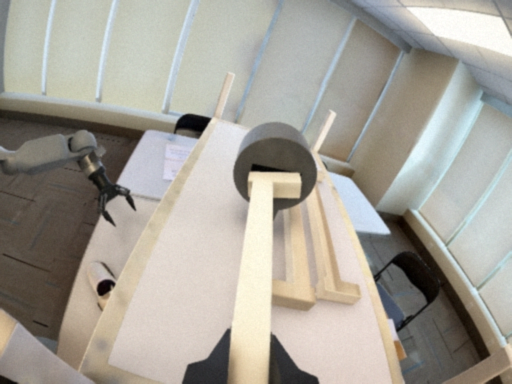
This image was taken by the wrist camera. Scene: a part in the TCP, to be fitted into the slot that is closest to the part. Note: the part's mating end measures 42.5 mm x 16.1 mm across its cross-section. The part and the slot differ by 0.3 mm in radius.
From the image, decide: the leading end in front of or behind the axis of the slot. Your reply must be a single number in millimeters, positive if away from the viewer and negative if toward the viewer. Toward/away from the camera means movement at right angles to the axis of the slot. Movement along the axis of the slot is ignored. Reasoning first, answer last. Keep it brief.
Leading end at (274, 179), slot at (275, 177)
Gap along the axis ≈ 0.7 mm
Pushed straight in, it lands at (274, 179)
Its miss has a component of 2.4 px away from the viewer
Scale that way ≈ 1.02 px/mm
Offset = 2.4 / 1.02 = 2.4 mm
Final answer: 2.4

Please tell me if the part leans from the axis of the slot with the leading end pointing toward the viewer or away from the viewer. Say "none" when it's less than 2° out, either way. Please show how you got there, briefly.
Leading end at (274, 179)
50 mm back along its center line: (274, 217)
If it were straight, that would be at (275, 217)
The difference has a component of 0.2 px toward the viewer
At about 1.14 px/mm, that's 0.2 / 1.14 = 0.2 mm
Its tail end leans asin(0.2 / 50) = 0° that way
Final answer: none

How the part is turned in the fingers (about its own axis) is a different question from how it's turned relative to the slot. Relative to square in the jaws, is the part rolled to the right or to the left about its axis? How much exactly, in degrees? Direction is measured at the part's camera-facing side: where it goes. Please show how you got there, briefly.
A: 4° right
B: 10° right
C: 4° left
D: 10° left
Across its leading end, its midline runs from (249, 179) to (299, 180)
Square in the fingers, that would run from (249, 175) to (298, 184)
So it's rolled about 10° to the left
Final answer: D

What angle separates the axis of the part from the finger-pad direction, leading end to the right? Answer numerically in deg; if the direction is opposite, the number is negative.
0

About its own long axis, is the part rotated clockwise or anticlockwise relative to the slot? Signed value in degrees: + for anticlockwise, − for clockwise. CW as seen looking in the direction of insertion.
12

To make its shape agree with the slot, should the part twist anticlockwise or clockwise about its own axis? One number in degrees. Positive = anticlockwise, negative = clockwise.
-12

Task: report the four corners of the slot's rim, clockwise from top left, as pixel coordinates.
(252, 163), (302, 173), (296, 190), (248, 180)

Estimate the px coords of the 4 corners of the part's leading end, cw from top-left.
(249, 171), (299, 172), (298, 188), (249, 187)

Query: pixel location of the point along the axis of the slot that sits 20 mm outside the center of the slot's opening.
(275, 189)

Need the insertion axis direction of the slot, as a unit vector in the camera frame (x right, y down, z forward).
[0.05, -0.55, 0.83]

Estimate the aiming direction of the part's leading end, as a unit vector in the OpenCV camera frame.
[0.07, -0.55, 0.84]

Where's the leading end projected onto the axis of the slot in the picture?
(275, 177)
